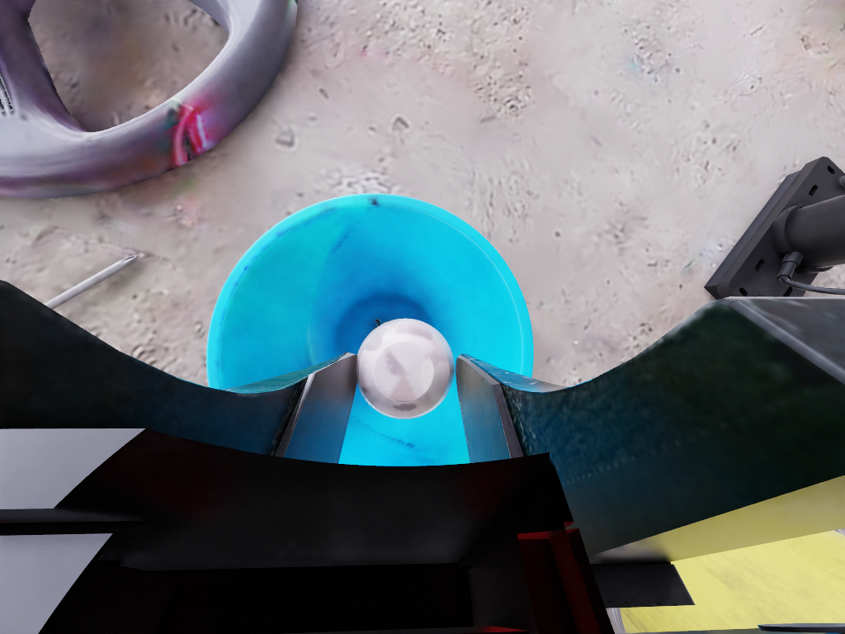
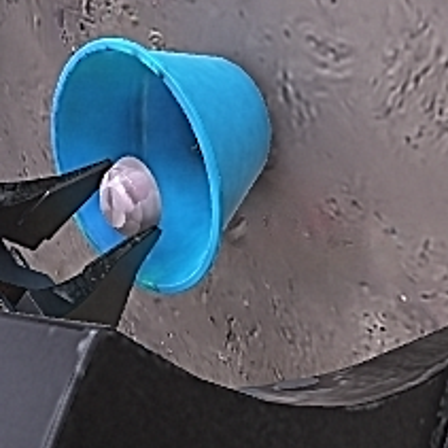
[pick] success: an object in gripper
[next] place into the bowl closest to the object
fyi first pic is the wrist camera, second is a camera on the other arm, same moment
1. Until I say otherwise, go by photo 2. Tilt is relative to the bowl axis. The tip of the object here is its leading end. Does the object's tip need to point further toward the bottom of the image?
No

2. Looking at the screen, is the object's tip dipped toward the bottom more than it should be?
Yes

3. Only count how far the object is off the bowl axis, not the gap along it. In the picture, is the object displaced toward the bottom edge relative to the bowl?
Yes

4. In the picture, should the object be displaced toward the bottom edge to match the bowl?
No

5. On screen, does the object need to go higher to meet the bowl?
Yes
